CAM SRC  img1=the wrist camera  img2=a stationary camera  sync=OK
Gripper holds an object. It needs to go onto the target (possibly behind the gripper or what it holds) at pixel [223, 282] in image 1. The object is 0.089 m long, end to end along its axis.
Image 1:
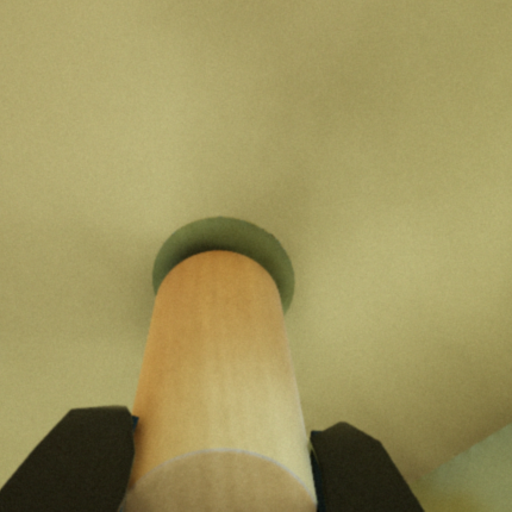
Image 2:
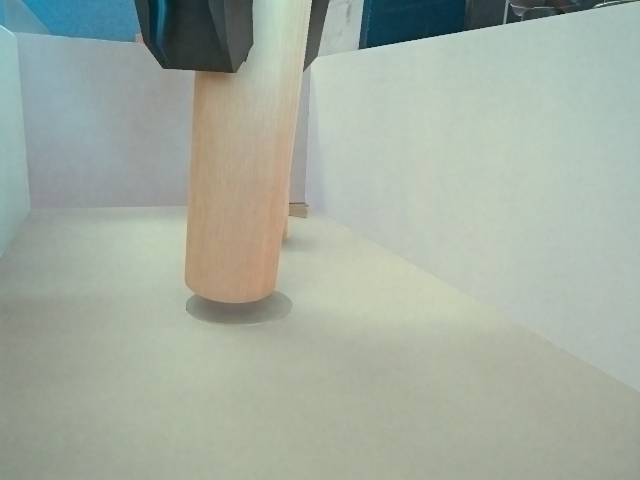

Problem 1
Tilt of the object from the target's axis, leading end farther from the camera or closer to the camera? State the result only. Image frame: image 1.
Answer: farther
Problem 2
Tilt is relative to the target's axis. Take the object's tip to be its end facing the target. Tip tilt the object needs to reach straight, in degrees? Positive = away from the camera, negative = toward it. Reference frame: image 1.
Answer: -9°
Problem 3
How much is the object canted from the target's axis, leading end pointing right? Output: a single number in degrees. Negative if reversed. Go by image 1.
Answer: -5
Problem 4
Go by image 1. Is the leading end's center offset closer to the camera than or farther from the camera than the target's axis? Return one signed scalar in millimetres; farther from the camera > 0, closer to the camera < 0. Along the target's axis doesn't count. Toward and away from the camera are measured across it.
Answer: 3.6
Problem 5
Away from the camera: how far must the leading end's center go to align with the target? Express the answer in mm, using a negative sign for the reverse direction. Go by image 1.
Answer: -3.6
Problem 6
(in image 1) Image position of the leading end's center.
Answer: [218, 309]
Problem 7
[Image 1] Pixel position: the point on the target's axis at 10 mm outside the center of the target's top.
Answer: [219, 302]
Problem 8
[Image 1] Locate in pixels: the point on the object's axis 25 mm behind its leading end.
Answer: [218, 352]
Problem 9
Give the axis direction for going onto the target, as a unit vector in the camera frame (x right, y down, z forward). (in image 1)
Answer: [-0.05, -0.39, 0.92]
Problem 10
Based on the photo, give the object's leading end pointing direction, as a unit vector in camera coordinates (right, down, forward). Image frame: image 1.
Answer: [-0.17, -0.27, 0.95]
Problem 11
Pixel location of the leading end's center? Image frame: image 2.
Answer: [230, 281]
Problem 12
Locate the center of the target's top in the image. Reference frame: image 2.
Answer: [239, 302]
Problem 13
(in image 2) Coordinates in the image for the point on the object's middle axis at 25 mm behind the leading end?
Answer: [237, 208]
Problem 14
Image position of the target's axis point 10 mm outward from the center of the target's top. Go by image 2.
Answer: [240, 273]
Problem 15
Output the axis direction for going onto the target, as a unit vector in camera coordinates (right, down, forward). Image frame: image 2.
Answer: [-0.05, 0.97, 0.25]
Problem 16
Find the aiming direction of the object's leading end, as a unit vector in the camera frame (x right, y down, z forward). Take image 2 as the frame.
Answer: [-0.14, 0.91, 0.38]
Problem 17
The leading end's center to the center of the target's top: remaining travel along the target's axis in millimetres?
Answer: 6.7 mm
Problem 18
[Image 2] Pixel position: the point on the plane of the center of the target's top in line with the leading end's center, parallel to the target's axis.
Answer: [230, 300]
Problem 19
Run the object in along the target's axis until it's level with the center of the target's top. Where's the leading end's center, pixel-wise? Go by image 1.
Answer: [221, 295]
